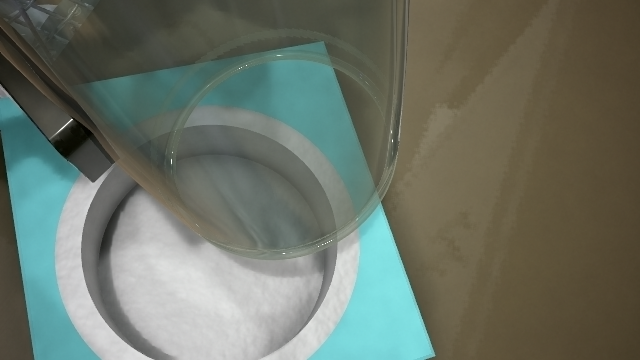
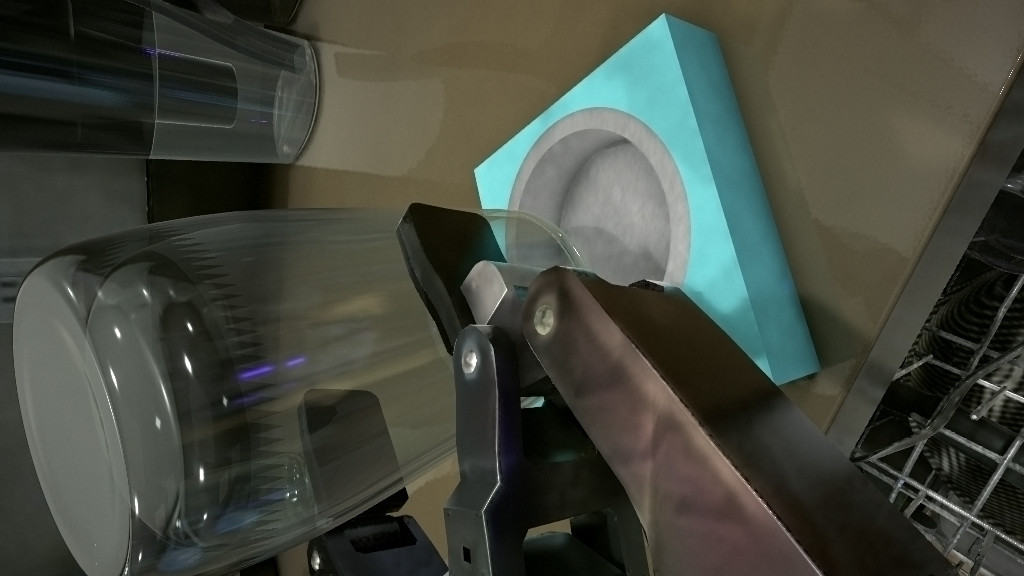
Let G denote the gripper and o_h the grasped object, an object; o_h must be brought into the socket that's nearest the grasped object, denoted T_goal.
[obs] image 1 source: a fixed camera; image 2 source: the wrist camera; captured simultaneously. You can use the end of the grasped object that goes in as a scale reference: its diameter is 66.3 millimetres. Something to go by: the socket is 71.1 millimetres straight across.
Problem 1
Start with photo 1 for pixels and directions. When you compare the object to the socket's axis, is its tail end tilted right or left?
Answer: Left
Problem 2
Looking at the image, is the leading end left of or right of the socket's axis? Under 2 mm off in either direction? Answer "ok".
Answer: Right
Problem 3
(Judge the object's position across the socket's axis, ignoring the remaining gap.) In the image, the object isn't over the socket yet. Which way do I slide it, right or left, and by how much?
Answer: Left, 15.4 mm
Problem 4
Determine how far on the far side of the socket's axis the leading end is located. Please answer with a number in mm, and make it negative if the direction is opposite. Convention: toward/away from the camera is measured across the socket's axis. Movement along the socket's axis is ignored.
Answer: 22.9
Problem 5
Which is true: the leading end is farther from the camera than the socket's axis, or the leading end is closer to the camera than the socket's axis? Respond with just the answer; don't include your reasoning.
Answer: Farther
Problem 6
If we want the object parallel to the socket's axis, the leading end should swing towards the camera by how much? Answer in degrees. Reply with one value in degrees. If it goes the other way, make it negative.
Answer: -3
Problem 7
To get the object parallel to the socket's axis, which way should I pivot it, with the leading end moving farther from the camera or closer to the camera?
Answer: Farther
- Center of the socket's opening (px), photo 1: (214, 238)
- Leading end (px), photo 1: (280, 149)
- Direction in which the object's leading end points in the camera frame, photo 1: [0.12, 0.42, 0.90]
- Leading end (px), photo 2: (515, 303)
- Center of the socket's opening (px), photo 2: (581, 237)
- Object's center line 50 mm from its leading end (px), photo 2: (410, 333)
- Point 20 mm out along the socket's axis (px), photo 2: (536, 238)
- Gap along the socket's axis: 15.5 mm
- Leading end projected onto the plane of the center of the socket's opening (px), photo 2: (549, 300)
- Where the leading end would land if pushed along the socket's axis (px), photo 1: (275, 169)
